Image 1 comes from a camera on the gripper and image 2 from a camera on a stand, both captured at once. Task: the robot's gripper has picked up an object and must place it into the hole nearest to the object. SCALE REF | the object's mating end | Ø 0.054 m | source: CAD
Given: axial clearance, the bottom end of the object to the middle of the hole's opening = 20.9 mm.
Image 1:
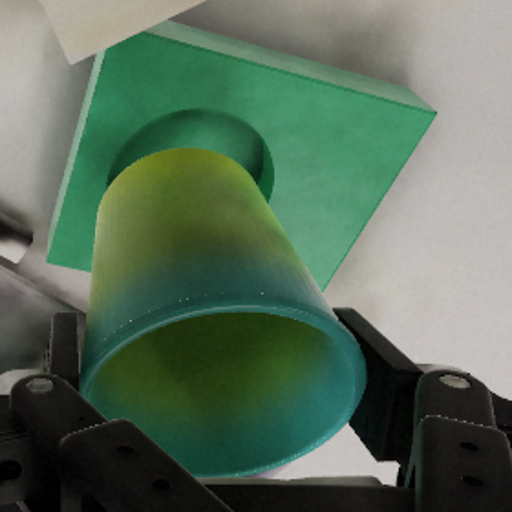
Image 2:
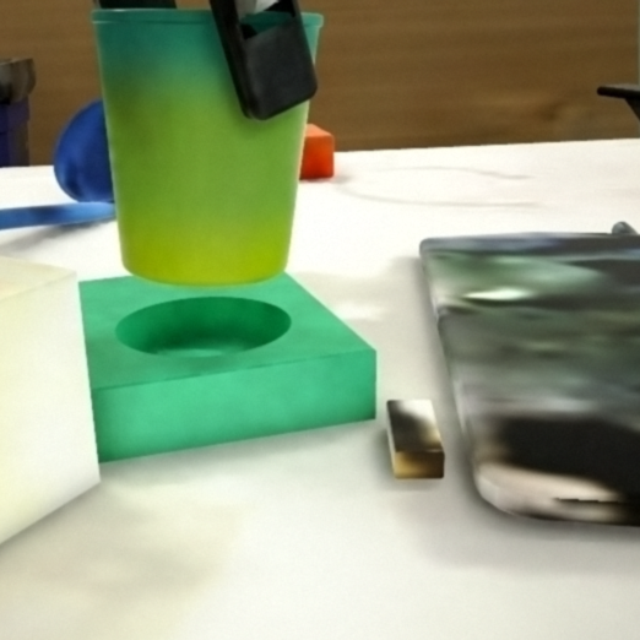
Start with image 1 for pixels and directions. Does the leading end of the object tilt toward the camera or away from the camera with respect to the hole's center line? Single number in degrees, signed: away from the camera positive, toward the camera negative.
-5
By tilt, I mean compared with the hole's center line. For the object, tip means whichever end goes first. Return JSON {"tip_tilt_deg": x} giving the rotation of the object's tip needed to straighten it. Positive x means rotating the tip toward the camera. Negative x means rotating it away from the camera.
{"tip_tilt_deg": -5}
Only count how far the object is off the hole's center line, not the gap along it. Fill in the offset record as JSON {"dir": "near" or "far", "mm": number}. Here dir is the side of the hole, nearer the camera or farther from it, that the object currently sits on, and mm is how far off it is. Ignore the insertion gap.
{"dir": "near", "mm": 3.8}
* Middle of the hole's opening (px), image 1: (189,189)
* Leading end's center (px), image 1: (177,216)
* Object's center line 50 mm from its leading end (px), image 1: (201,328)
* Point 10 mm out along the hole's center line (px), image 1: (193,203)
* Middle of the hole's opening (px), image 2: (203,324)
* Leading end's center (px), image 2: (204,268)
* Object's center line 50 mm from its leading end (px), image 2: (206,103)
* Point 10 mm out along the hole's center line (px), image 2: (201,295)
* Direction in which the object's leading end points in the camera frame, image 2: [-0.02, 0.95, 0.32]
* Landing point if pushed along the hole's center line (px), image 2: (208,331)
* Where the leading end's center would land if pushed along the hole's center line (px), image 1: (169,185)
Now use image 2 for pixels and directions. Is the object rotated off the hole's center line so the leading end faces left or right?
Left
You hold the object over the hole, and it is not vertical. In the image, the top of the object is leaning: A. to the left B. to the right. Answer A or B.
B
